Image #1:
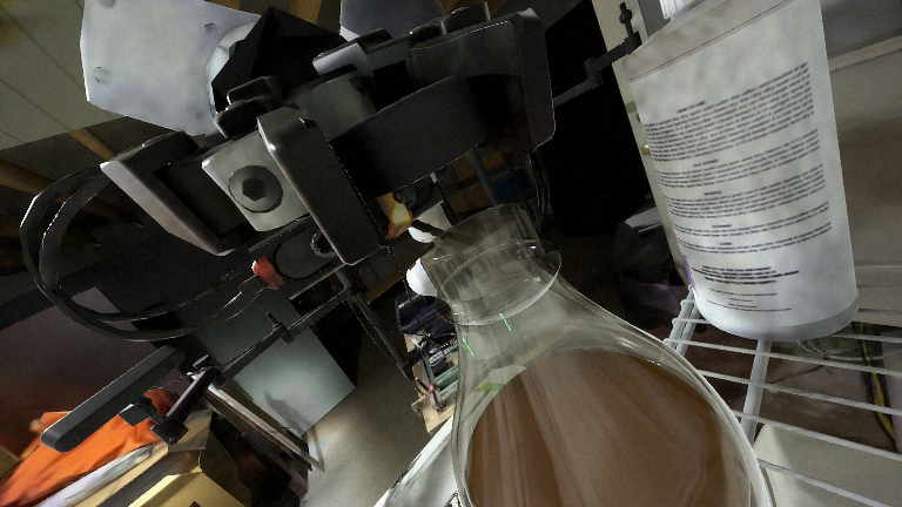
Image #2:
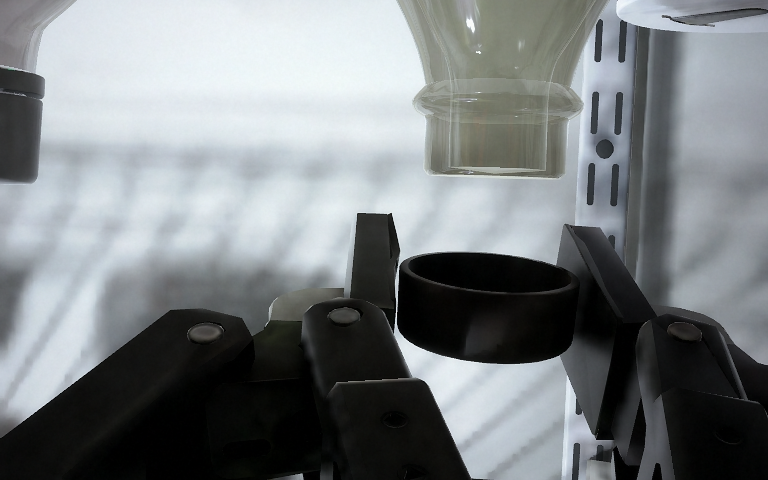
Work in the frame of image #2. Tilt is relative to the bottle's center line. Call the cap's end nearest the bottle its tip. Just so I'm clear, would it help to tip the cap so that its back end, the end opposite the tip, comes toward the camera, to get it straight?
Yes
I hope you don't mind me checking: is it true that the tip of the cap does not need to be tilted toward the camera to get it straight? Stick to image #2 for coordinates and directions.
Yes
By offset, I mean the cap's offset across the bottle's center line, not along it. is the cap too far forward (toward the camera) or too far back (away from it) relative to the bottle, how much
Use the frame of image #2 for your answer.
too far forward, 5.1 mm
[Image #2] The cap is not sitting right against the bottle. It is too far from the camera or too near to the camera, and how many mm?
Too near to the camera, by 5.1 mm.
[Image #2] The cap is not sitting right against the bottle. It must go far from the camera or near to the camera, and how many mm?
Far from the camera, by 5.1 mm.
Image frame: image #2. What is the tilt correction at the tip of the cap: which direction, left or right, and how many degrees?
Left, 2°
